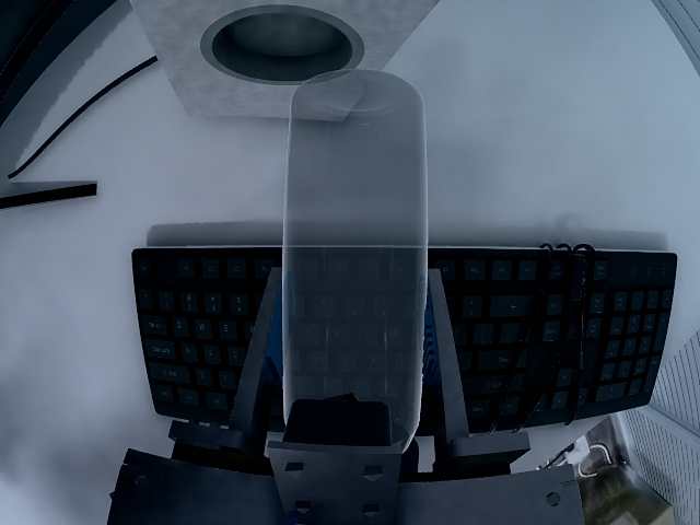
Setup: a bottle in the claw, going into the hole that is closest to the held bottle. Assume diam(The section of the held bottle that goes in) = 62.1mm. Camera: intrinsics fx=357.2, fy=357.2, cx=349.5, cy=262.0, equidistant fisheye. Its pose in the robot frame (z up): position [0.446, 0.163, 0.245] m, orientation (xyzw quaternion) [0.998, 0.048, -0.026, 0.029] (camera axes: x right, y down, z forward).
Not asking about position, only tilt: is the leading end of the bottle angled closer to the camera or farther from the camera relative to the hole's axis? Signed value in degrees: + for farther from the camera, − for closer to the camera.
2.9
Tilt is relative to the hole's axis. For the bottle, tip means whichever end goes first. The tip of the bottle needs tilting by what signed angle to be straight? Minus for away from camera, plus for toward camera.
+2.9°
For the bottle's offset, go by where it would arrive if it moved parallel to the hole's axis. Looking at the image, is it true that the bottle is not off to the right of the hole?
No
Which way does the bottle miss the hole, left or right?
right
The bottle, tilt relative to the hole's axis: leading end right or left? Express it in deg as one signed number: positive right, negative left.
0.2
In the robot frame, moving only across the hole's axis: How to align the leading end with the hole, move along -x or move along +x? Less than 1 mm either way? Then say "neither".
-x
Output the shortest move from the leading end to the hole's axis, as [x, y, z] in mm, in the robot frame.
[-33.5, -2.5, 17.4]
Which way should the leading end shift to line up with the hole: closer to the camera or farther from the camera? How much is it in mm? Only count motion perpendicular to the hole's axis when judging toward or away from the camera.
12.1 mm closer
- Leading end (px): (357, 96)
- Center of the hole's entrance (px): (281, 52)
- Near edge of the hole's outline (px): (275, 12)
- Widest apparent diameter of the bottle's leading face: 122 px
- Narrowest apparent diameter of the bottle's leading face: 53 px
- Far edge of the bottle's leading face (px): (351, 119)
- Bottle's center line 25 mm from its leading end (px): (357, 145)
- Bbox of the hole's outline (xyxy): [211, 12, 352, 81]
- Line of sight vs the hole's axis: 59.9°
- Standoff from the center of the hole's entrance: 16.3 mm
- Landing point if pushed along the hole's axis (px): (358, 67)
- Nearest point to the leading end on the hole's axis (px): (279, 83)
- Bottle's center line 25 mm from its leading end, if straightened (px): (356, 146)
